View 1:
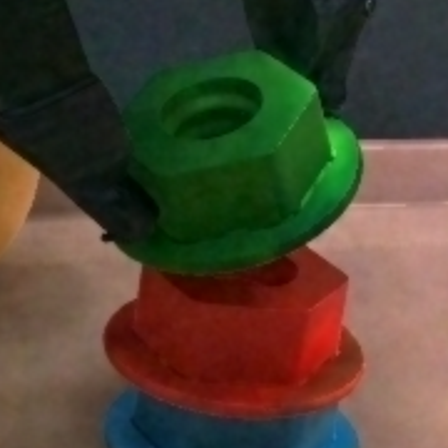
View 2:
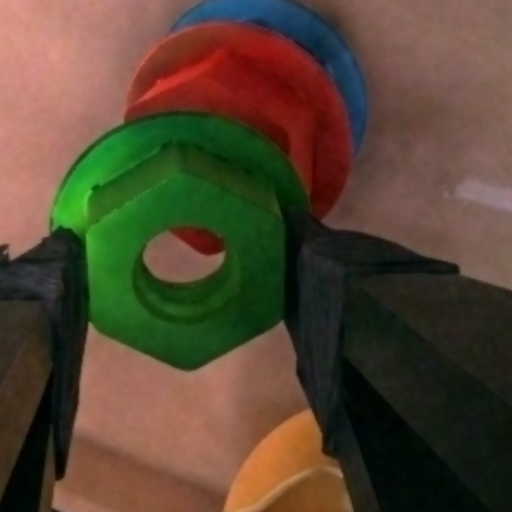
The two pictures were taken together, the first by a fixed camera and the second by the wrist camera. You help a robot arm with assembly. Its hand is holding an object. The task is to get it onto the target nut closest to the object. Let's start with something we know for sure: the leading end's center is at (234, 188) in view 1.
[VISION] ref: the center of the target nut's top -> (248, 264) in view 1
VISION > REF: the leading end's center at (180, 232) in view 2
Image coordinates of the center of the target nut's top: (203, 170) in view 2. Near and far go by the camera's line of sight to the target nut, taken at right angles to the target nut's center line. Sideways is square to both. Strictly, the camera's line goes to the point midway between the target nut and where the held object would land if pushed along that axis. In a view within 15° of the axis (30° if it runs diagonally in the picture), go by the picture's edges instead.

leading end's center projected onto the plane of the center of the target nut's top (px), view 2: (204, 206)
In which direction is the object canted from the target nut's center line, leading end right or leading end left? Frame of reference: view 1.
right
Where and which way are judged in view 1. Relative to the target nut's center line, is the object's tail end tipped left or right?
left
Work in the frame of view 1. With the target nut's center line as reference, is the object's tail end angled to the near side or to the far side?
near side
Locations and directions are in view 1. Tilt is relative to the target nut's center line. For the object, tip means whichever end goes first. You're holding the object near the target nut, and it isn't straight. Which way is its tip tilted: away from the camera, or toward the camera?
away
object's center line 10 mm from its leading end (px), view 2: (185, 265)
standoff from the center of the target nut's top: 8 mm
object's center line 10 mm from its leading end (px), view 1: (216, 127)
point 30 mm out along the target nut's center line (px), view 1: (281, 43)
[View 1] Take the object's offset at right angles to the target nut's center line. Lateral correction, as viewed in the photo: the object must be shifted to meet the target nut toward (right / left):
Right
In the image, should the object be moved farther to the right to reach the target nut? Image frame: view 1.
Yes
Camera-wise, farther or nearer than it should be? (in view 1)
Farther
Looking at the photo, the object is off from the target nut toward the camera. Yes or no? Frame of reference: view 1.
No
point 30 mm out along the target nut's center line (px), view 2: (105, 271)
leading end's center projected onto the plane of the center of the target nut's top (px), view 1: (225, 247)
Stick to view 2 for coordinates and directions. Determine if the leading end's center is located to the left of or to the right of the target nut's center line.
right
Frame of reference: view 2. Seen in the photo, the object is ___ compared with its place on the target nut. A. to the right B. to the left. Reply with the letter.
A
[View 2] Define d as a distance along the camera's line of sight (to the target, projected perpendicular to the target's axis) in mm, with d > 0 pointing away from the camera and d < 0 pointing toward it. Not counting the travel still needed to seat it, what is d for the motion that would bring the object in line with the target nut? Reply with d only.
-4
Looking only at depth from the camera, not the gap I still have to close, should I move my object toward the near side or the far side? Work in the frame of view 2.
Toward the near side.
